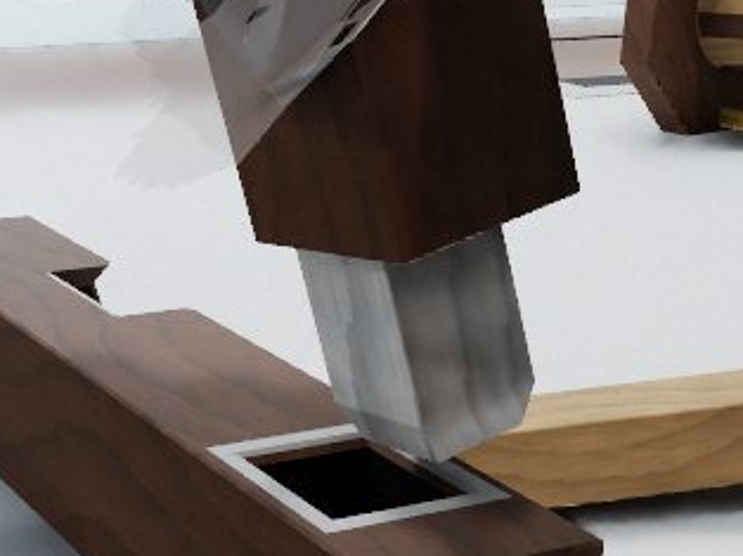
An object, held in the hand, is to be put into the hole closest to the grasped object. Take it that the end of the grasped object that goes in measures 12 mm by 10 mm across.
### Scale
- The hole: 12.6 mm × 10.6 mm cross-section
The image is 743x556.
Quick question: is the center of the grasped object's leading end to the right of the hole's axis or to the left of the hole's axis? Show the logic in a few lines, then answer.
Leading end at [442, 432], hole at [353, 472]
Gap along the axis ≈ 3.3 mm
Pushed straight in, it lands at [439, 473]
Its miss has a component of 85.2 px to the right
Scale that way ≈ 13.53 px/mm
Offset = 85.2 / 13.53 = 6.3 mm
So: Right

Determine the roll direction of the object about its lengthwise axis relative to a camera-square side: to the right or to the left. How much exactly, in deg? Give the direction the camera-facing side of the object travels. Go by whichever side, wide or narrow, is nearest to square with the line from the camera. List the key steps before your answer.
Across its leading end, its midline runs from [394, 454] to [488, 411]
Square to the camera, that would run from [385, 445] to [499, 419]
So it's rolled about 31° to the right
So: 31° right

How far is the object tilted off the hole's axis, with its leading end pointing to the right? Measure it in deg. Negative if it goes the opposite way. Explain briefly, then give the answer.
Leading end at [442, 432]
30 mm back along its center line: [347, 31]
If it were straight, that would be at [472, 16]
The difference has a component of 123.9 px to the left
At about 14.87 px/mm, that's 123.9 / 14.87 = 8.3 mm
Its top leans asin(8.3 / 30) = 16° that way, so its leading end points to the right
So: 16
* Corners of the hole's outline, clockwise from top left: [244, 454], [370, 432], [469, 490], [335, 516]
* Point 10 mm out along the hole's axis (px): [360, 344]
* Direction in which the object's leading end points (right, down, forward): [0.27, 0.91, 0.32]
